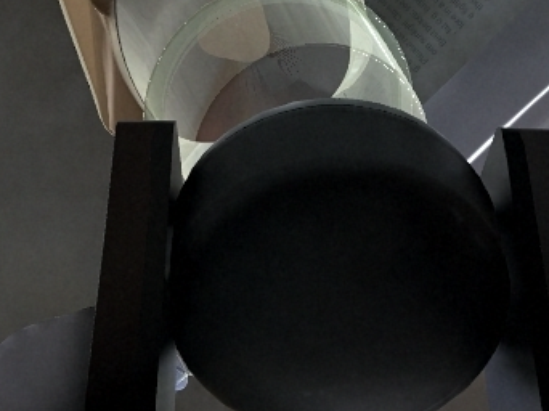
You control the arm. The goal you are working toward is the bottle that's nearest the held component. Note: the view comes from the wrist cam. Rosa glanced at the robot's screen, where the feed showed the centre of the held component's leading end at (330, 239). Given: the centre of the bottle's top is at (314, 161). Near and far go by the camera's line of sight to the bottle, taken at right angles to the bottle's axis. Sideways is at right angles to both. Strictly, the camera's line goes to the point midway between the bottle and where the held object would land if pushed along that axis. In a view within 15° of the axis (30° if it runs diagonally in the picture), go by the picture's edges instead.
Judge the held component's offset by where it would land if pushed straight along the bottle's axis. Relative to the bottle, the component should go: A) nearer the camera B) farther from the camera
A
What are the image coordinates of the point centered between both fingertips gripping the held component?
(329, 160)
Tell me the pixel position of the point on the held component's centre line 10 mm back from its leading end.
(334, 286)
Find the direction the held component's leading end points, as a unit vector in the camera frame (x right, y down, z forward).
[0.00, -0.46, 0.89]
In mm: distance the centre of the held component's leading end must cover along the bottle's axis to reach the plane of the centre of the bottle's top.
5.3 mm
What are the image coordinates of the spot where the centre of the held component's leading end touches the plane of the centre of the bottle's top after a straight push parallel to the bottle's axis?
(320, 220)
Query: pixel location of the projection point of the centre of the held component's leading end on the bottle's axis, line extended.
(323, 179)
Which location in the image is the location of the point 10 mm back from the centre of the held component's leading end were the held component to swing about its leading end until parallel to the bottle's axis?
(350, 279)
